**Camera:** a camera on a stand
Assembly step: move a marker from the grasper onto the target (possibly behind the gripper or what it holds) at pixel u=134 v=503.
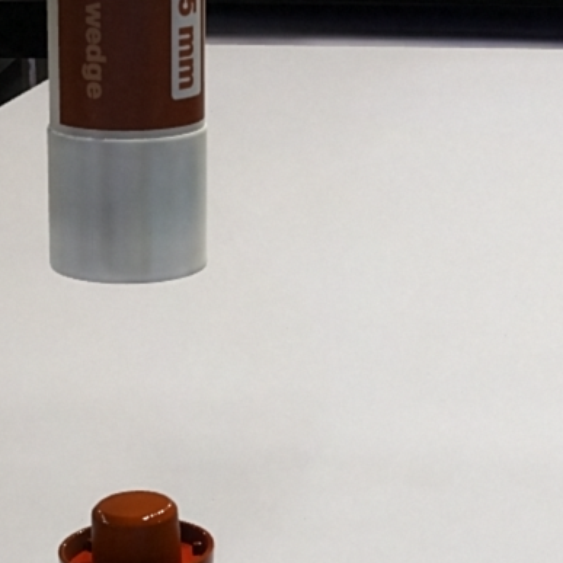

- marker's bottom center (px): (128, 264)
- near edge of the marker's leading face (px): (129, 285)
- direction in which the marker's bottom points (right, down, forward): [-0.01, 0.97, 0.24]
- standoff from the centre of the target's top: 30.7 mm
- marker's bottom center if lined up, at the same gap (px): (122, 256)
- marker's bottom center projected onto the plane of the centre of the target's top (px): (139, 514)

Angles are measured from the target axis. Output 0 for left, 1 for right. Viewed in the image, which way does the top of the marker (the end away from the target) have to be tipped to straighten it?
0

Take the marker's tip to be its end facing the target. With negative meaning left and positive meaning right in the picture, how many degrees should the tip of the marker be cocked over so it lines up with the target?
2°

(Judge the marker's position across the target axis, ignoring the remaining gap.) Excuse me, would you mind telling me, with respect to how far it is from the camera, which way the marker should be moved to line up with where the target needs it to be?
Farther from the camera

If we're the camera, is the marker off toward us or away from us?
toward us
